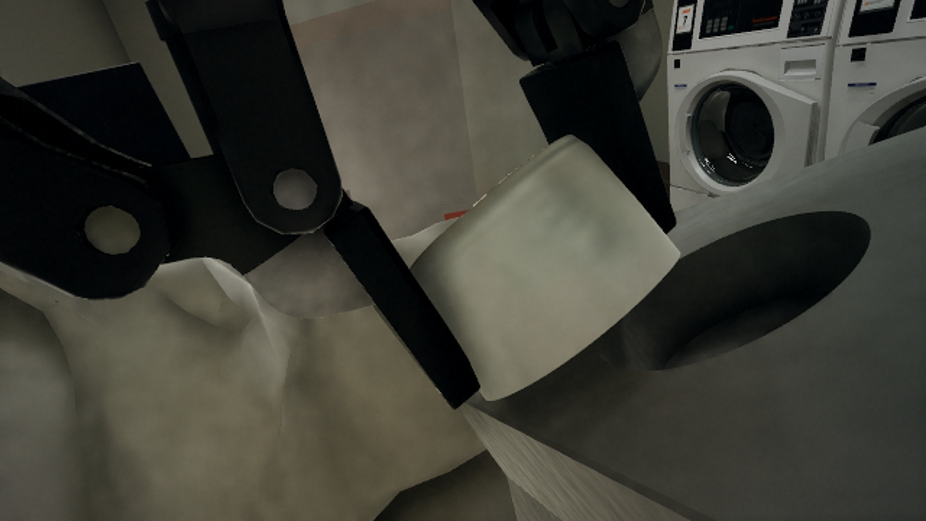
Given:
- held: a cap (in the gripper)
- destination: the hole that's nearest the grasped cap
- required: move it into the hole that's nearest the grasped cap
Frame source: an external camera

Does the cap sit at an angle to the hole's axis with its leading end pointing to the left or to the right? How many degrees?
5° right
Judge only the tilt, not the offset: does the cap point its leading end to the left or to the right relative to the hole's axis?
Right
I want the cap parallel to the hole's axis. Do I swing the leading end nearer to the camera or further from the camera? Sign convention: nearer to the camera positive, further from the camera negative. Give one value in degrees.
-8
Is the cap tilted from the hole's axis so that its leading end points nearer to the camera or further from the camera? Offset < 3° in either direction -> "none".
Nearer
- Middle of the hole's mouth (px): x=709, y=287
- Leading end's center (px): x=576, y=327
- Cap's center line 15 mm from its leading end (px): x=526, y=264
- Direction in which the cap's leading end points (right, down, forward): [0.61, 0.79, -0.11]
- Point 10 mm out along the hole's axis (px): x=677, y=240
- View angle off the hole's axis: 69°
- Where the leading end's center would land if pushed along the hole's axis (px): x=593, y=351
